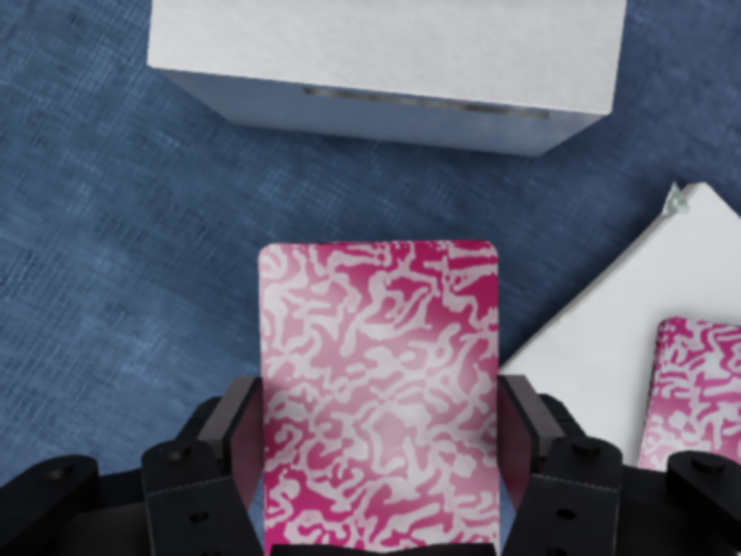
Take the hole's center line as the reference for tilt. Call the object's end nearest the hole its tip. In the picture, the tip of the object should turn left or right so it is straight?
right
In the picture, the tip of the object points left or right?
left
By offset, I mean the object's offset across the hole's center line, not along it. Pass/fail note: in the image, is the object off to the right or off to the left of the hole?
Off to the left
